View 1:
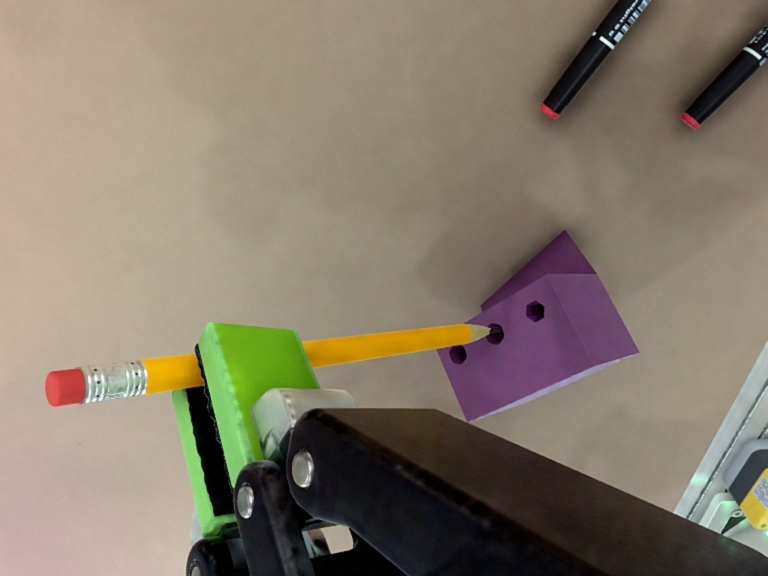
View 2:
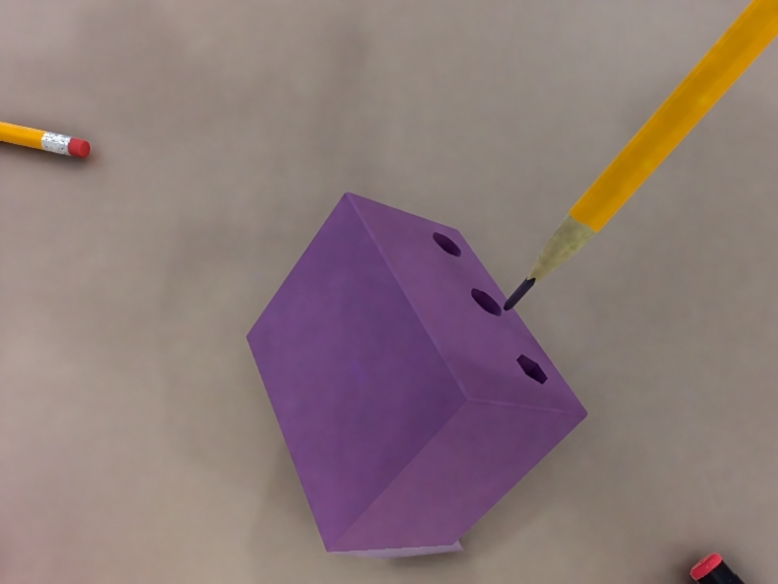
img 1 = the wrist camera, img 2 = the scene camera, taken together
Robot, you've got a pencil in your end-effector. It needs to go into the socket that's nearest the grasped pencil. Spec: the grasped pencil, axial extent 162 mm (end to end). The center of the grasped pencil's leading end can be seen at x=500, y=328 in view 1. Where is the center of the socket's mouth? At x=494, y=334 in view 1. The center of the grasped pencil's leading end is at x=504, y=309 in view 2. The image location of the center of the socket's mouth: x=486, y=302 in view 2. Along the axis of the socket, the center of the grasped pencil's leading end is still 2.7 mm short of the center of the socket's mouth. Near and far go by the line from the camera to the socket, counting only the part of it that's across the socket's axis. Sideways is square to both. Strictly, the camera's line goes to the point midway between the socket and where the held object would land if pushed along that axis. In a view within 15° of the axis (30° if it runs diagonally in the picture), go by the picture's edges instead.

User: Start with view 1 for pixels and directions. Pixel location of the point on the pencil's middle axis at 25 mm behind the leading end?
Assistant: x=465, y=333
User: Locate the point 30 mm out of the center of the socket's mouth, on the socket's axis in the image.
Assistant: x=451, y=340
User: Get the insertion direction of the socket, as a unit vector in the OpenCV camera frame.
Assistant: [0.67, -0.02, 0.74]
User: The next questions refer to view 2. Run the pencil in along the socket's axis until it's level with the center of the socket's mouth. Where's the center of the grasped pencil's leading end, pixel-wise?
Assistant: x=497, y=318
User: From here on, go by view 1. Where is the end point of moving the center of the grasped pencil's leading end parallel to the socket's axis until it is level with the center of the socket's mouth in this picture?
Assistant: x=504, y=328
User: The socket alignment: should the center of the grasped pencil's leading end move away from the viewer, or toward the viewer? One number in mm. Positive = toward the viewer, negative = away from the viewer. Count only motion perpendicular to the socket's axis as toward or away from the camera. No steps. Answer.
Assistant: -5.0
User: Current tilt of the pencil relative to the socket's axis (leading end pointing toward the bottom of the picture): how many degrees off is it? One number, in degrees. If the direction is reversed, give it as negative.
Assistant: 0
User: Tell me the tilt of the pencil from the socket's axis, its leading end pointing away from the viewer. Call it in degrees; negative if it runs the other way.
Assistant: 0
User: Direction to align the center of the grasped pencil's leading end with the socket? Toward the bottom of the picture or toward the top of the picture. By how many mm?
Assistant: Down, 1.6 mm
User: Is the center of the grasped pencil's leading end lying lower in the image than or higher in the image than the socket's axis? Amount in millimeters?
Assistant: Higher, 1.6 mm
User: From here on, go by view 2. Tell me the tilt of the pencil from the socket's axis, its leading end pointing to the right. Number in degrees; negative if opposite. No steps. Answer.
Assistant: 0
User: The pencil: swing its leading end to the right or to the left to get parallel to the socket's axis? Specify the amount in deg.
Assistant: 0°
